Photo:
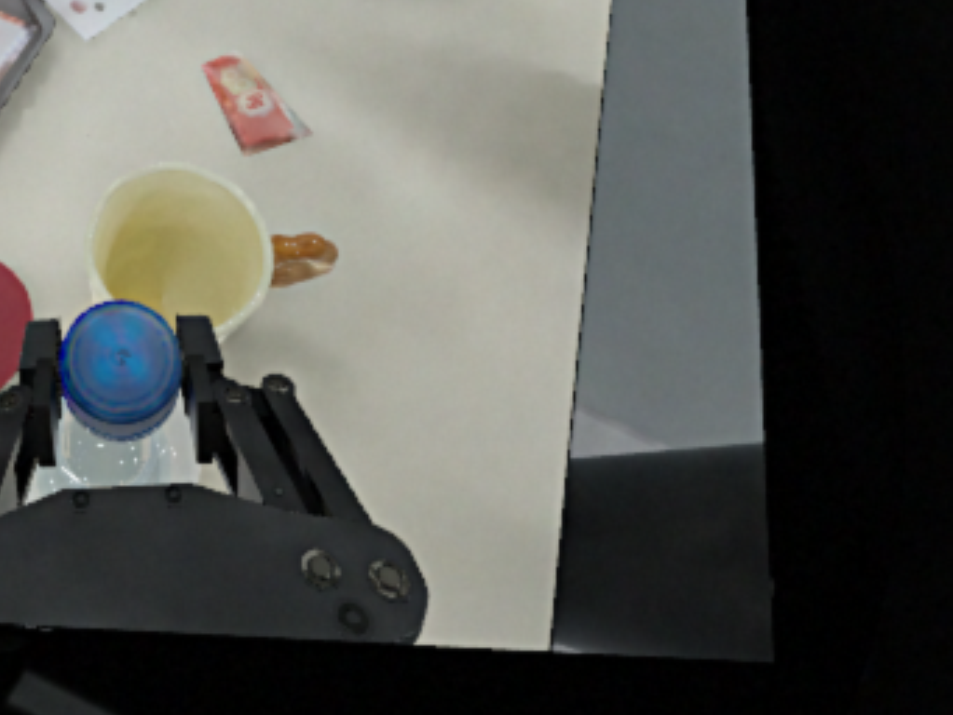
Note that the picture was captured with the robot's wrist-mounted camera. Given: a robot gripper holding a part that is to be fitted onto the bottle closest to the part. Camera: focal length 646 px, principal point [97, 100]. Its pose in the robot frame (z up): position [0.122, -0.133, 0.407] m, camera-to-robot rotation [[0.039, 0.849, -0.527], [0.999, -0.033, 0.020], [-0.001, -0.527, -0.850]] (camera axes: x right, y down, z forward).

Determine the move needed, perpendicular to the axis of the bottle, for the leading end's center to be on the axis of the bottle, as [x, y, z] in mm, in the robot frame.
[11.9, -4.1, 0.0]

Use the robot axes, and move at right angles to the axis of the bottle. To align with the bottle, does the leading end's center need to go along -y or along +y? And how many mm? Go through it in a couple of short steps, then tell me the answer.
Move right ≈ -3.6 mm, along [0.04, 1.00, 0.00]
Move down in the image ≈ 12.1 mm, along [1.00, -0.04, 0.00]
y: -3.6 × 1.0 + 12.1 × -0.04 = -4.1 mm
Answer: -y, 4.1 mm

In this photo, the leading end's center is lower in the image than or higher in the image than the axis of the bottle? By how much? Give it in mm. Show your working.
Leading end at [120, 379], bottle at [106, 435]
Gap along the axis ≈ 18.4 mm
Pushed straight on, it lands at [118, 389]
Its miss has a component of 46.4 px up in the image
Scale that way ≈ 3.84 px/mm
Offset = 46.4 / 3.84 = 12.1 mm
Answer: Higher, 12.1 mm

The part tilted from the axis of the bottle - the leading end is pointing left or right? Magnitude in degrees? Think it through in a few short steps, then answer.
Leading end at [120, 379]
10 mm back along its center line: [120, 365]
If it were straight, that would be at [121, 372]
The difference has a component of 0.9 px left
At about 3.91 px/mm, that's 0.9 / 3.91 = 0.2 mm
Its tail end leans asin(0.2 / 10) = 1° that way, so its leading end points right
Answer: Right, 1°

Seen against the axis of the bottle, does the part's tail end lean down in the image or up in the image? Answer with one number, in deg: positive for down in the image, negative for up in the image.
-10

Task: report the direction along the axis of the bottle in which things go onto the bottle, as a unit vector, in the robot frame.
[0.00, 0.00, -1.00]
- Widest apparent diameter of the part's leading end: 122 px
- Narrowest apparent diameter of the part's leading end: 117 px
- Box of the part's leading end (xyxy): [62, 322, 179, 443]
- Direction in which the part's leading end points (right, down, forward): [0.02, 0.67, 0.75]
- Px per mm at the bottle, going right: 3.5
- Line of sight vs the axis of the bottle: 4°
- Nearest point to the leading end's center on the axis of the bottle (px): [107, 429]
